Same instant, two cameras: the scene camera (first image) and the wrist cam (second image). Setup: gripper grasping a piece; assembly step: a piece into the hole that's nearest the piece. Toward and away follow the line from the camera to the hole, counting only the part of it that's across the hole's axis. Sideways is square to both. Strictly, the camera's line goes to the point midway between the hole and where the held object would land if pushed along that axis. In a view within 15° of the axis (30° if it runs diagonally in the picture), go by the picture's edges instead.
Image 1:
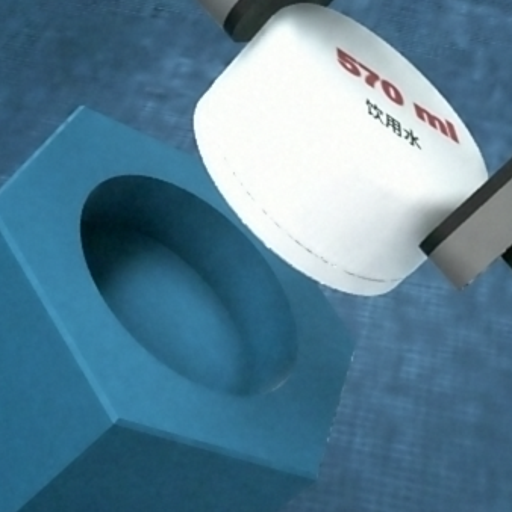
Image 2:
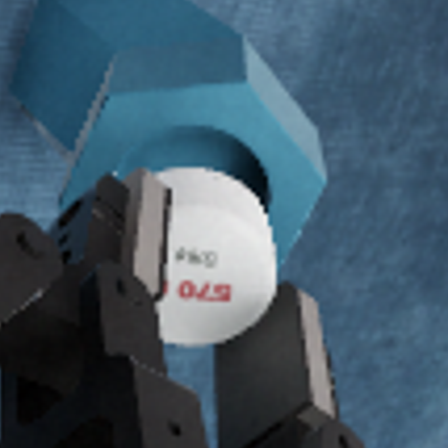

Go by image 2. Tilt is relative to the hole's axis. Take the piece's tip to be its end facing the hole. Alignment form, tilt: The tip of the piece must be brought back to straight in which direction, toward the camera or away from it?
The tip must be brought back 2° away from the camera.
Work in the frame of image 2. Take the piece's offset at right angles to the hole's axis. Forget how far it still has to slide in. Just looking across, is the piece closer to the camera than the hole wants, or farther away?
closer
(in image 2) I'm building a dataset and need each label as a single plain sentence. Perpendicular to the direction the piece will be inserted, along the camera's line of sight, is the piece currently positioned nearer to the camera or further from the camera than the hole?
It is positioned nearer to the camera.
